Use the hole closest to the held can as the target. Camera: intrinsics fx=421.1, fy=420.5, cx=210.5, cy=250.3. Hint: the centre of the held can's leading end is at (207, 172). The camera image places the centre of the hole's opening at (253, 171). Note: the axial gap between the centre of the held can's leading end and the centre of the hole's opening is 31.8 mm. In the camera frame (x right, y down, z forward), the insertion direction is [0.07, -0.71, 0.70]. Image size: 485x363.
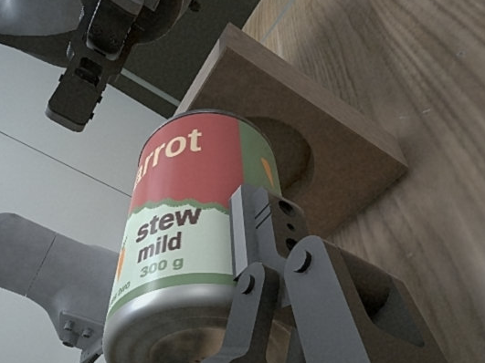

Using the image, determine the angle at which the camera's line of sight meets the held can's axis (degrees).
35°
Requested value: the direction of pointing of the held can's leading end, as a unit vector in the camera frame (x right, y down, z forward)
[0.00, -0.71, 0.70]
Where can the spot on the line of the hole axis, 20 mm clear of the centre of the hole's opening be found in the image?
(253, 193)
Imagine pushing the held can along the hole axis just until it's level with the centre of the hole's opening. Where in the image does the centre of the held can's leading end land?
(212, 138)
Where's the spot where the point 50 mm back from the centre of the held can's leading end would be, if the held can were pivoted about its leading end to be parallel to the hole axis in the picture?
(198, 246)
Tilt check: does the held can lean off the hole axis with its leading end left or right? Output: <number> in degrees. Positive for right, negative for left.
-4
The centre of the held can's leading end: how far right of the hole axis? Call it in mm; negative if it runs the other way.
-23.7
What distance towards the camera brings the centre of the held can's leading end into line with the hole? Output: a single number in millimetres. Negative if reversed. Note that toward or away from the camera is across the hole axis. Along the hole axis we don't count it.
-19.9
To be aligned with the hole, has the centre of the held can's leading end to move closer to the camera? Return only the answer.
no
